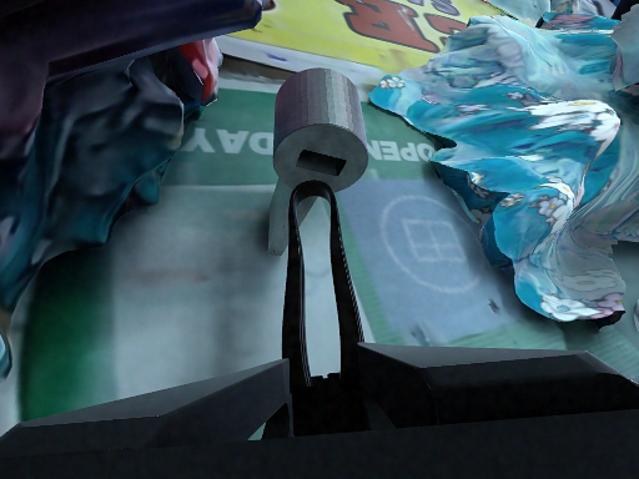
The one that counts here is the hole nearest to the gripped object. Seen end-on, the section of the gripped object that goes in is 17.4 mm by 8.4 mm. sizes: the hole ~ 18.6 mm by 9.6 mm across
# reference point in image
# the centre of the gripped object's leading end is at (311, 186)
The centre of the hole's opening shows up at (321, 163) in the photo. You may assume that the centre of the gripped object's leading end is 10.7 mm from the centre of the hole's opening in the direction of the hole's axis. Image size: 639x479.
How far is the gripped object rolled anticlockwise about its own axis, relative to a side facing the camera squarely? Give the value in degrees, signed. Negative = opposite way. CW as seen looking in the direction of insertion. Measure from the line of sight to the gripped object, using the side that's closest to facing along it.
3
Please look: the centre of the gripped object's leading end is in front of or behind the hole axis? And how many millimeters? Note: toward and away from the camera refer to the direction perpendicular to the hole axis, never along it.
Behind, 1.2 mm
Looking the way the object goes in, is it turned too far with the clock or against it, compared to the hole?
Against it
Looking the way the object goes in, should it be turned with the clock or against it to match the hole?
With it
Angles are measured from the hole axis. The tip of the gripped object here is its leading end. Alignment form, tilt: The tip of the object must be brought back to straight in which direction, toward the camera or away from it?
The tip must be brought back 3° away from the camera.
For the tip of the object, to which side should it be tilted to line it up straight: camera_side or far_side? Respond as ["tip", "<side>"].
["tip", "far_side"]
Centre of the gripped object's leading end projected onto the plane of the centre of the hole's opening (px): (310, 166)
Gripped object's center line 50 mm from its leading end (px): (321, 311)
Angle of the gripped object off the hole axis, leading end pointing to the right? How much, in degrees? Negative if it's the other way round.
-2
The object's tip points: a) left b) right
a
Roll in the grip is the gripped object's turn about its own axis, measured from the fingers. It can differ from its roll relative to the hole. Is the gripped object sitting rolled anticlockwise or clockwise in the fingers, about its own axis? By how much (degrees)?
0°
